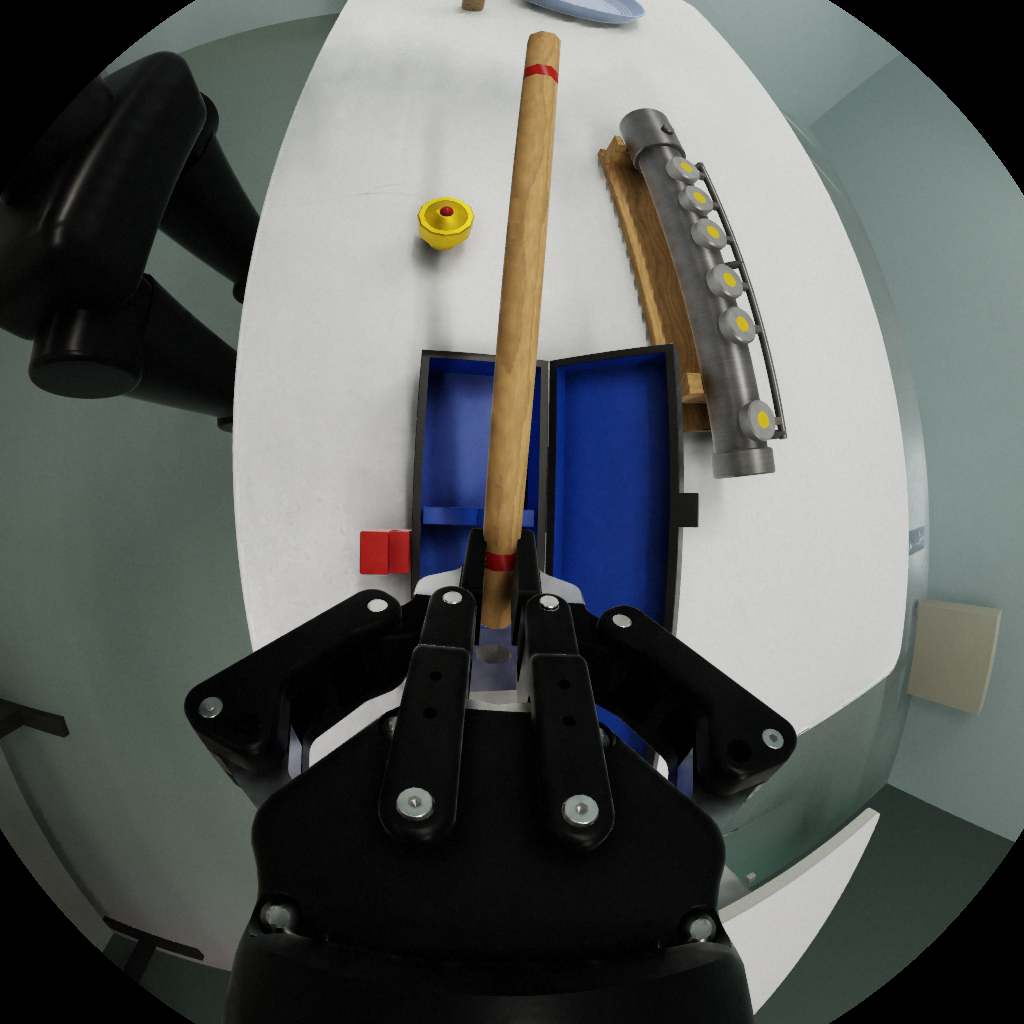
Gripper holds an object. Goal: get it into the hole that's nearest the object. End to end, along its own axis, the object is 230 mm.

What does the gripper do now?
Swing the object's tail end 4 degrees to the far side, pivoting on its leading end. Move the object 4.2 mm to the near side. Then guide it straight in.
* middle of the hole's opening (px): x=493, y=653
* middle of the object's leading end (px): x=495, y=621
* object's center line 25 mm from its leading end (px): x=499, y=558
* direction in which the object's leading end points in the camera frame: [-0.08, 0.96, 0.28]
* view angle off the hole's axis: 58 degrees
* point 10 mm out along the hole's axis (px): x=494, y=630
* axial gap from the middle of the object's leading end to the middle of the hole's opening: 11.4 mm
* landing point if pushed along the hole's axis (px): x=493, y=647
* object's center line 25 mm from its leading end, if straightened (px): x=499, y=557
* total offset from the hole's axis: 4.2 mm
